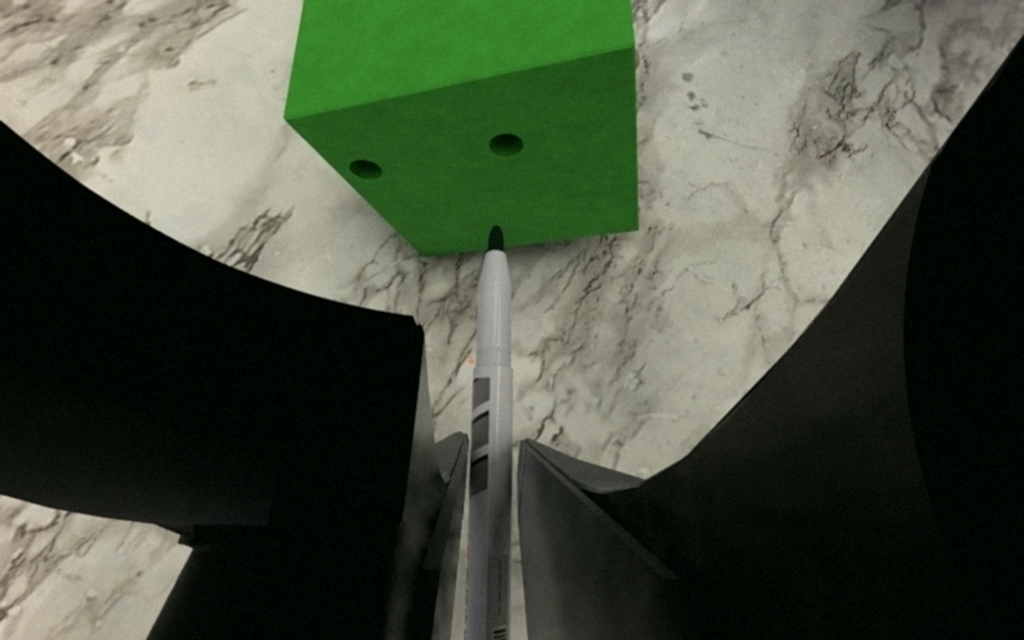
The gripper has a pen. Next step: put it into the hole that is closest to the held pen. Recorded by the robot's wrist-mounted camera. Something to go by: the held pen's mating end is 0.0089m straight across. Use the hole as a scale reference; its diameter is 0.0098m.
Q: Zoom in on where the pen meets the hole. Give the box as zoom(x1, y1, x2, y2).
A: zoom(340, 50, 590, 300)
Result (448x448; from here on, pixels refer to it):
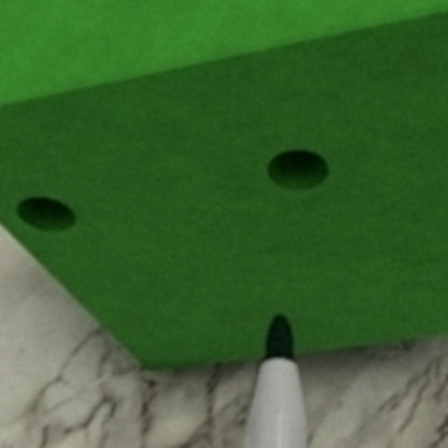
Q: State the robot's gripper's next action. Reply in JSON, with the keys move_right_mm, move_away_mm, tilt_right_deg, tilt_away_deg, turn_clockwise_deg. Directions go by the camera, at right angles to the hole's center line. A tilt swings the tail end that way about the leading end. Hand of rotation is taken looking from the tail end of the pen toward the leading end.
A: {"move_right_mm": 2.7, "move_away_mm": -4.1, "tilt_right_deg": 1, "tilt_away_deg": -2, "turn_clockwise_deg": 0}
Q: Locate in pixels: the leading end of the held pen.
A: [280, 313]
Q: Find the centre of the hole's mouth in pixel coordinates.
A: [298, 170]
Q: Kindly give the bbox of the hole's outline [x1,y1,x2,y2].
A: [267, 149, 328, 190]
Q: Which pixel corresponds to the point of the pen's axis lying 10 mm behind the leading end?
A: [278, 373]
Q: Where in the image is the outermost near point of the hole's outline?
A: [298, 149]
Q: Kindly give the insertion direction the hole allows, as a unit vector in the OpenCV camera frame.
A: [0.00, -0.95, 0.31]
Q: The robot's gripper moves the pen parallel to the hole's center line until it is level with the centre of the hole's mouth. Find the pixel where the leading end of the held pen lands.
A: [281, 187]
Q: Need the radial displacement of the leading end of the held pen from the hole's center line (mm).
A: 4.9
